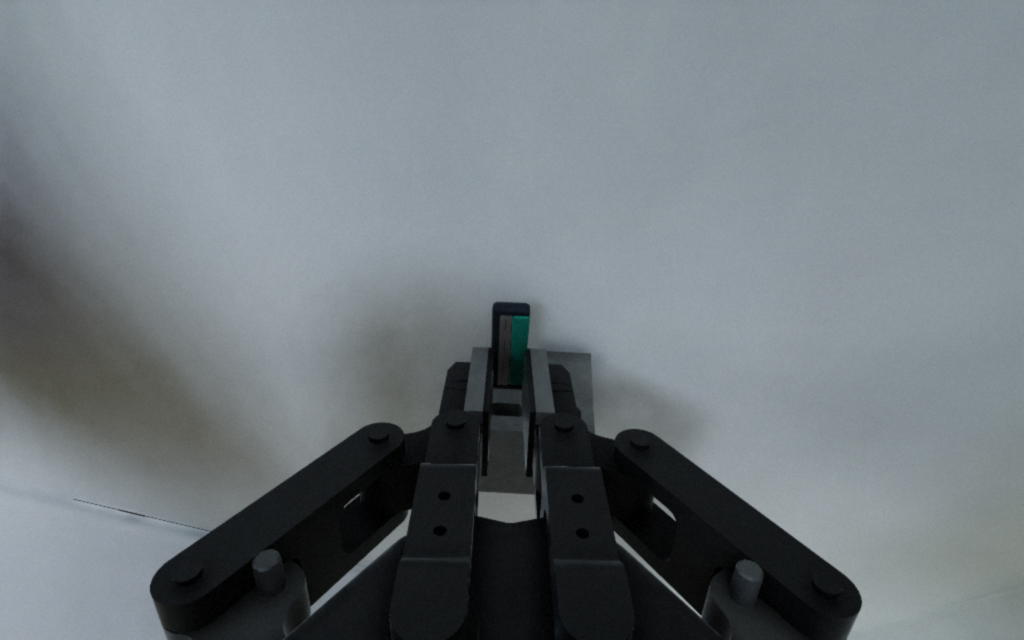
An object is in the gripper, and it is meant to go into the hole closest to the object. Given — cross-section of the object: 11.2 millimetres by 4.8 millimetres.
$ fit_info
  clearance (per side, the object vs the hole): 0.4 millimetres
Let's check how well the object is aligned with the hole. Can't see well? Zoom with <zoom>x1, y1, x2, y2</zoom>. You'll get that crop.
<zoom>380, 300, 570, 490</zoom>
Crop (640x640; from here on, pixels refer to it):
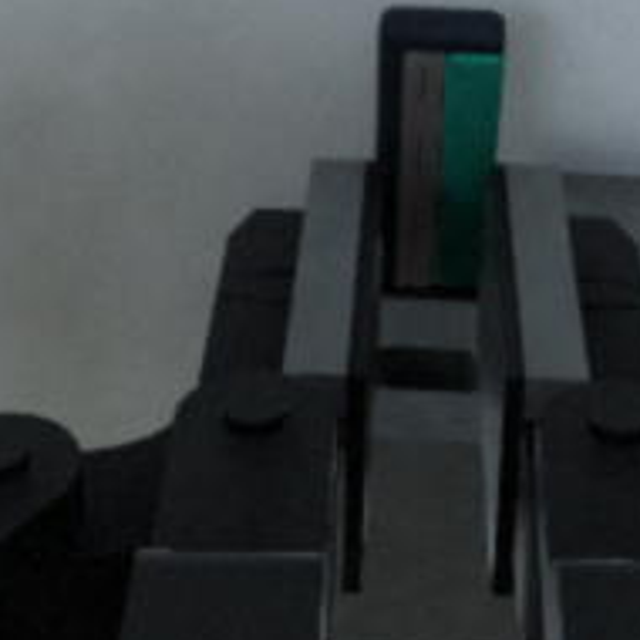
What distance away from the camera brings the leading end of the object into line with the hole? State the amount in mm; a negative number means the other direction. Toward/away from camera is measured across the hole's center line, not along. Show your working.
Leading end at (428, 282), hole at (424, 369)
Gap along the axis ≈ 21.4 mm
Pushed straight in, it lands at (425, 400)
Its miss has a component of 31.7 px closer to the camera
Scale that way ≈ 7.67 px/mm
Offset = 31.7 / 7.67 = 4.1 mm
So: +4.1
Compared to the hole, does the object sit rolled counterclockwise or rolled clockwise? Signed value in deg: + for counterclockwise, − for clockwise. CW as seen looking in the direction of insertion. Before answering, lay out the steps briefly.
Across its leading end, its midline runs from (372, 280) to (483, 285)
Matched to the hole, that would run from (372, 279) to (483, 286)
So it's rolled about 1° counterclockwise
So: +1
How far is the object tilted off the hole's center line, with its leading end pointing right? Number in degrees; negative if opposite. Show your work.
Leading end at (428, 282)
30 mm back along its center line: (439, 86)
If it were straight, that would be at (433, 81)
The difference has a component of 6.0 px right
At about 11.13 px/mm, that's 6.0 / 11.13 = 0.5 mm
Its rear end leans asin(0.5 / 30) = 1° that way, so its leading end points left
So: -1
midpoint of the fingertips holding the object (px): (431, 285)
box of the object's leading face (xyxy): [372, 261, 483, 304]
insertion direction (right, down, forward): [-0.02, 0.68, 0.73]
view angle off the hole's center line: 34°
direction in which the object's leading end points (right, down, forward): [-0.04, 0.67, 0.74]
